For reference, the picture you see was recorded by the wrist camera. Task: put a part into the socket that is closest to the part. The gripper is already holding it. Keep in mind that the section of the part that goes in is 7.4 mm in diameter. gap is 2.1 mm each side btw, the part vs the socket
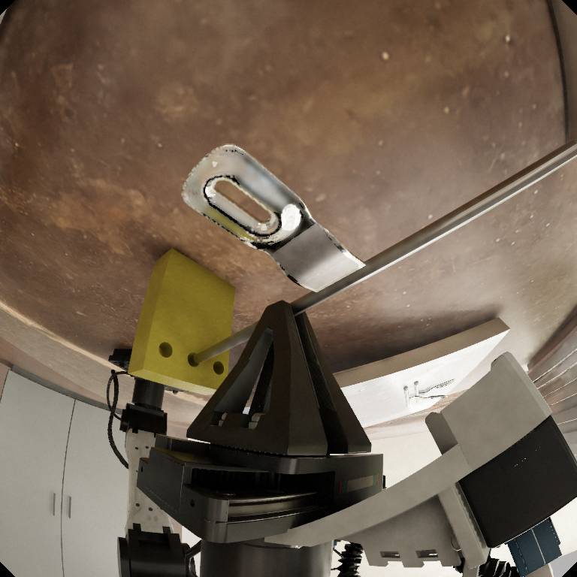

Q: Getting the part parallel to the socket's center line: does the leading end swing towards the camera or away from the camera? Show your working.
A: Leading end at x=197, y=359
50 mm back along its center line: x=236, y=338
If it were straight, that would be at x=242, y=346
The difference has a component of 3.0 px towards the camera
At about 1.09 px/mm, that's 3.0 / 1.09 = 2.8 mm
Its tail end leans asin(2.8 / 50) = 3° that way, so its leading end points away from the camera
Answer: towards
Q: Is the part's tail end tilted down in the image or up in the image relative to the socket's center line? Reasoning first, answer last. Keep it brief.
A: Leading end at x=197, y=359
50 mm back along its center line: x=236, y=338
If it were straight, that would be at x=242, y=346
The difference has a component of 8.8 px up in the image
At about 1.58 px/mm, that's 8.8 / 1.58 = 5.6 mm
Its tail end leans asin(5.6 / 50) = 6° that way, so its leading end points down in the image
Answer: up
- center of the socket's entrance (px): x=193, y=359
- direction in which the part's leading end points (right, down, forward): [-0.73, 0.43, 0.53]
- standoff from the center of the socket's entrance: 4.8 mm
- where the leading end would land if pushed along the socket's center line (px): x=193, y=360
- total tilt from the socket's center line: 7 degrees
